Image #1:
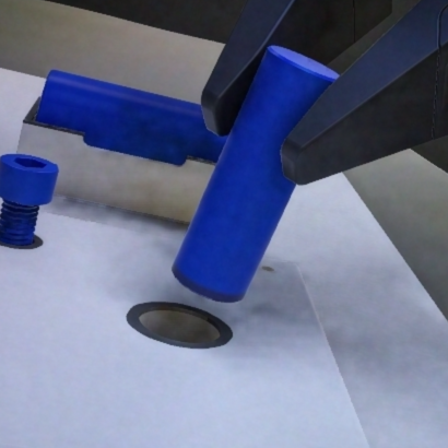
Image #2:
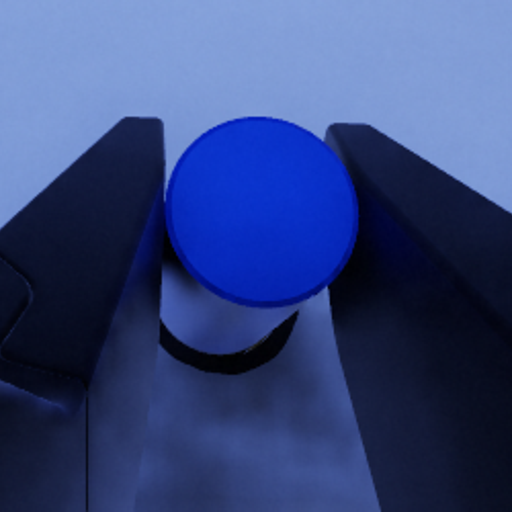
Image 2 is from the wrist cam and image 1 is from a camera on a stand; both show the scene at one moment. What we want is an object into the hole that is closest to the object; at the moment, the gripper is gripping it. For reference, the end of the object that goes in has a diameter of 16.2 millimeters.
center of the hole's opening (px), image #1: (180, 324)
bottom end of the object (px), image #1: (207, 283)
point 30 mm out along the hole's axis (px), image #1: (215, 188)
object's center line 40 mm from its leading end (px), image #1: (286, 108)
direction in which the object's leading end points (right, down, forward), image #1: [-0.42, 0.88, 0.22]
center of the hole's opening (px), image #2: (221, 290)
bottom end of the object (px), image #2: (217, 287)
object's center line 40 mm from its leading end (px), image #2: (249, 228)
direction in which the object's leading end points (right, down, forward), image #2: [0.01, 0.36, 0.93]
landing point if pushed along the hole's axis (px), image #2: (200, 301)
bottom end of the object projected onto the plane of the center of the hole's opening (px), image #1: (195, 327)
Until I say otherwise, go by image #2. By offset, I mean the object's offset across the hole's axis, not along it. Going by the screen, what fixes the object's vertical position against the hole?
Bring it higher
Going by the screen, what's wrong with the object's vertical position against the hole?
It's low
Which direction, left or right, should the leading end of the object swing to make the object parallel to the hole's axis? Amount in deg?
left, 9 degrees
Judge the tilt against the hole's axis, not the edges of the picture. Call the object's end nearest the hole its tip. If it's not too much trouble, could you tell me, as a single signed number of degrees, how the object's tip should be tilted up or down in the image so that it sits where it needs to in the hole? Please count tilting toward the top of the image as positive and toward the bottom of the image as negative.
-3°
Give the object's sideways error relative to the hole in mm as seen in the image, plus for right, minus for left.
-2.9 mm
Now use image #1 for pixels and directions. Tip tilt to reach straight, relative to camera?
2° toward the camera.
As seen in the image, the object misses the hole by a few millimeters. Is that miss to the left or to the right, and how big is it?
To the right, 3.3 mm
